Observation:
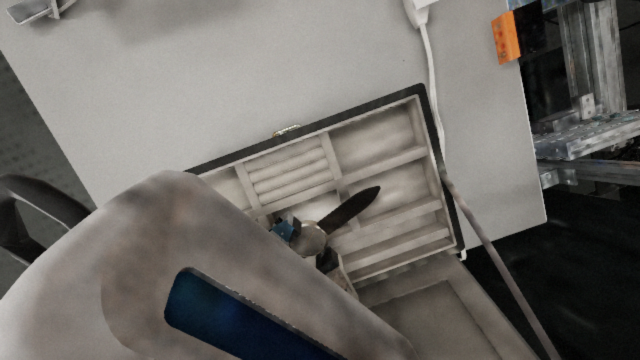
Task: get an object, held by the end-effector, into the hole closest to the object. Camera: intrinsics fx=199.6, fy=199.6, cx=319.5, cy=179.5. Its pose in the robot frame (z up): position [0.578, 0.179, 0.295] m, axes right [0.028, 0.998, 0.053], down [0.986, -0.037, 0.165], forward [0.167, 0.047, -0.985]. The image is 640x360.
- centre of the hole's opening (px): x=310, y=223
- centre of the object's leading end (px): x=307, y=235
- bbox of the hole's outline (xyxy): [265, 188, 353, 257]
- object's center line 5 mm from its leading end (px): x=307, y=239
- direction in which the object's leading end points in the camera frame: [-0.05, -0.41, 0.91]
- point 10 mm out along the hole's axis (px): x=310, y=228
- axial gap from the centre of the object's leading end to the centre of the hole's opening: 11.1 mm
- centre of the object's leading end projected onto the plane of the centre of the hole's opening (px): x=307, y=230
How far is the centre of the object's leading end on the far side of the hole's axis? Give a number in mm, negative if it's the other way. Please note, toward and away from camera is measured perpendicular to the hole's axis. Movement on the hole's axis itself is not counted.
6.1
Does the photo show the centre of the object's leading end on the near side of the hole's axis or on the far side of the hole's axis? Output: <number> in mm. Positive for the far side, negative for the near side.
6.1
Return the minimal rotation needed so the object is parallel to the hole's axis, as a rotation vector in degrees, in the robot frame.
[-1, -15, 0]
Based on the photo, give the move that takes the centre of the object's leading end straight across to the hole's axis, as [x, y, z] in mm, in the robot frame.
[-6.0, 2.4, 0.0]
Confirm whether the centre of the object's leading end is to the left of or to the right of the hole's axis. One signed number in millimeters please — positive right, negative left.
-2.1
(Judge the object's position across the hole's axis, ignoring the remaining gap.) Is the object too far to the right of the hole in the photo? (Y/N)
N
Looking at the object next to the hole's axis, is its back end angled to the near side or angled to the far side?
far side
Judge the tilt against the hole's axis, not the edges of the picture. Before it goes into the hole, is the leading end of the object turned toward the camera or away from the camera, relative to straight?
toward
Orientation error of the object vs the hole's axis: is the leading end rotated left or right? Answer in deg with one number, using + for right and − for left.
0
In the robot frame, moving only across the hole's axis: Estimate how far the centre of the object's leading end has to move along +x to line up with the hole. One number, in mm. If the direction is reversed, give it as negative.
-6.0
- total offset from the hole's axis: 6.5 mm
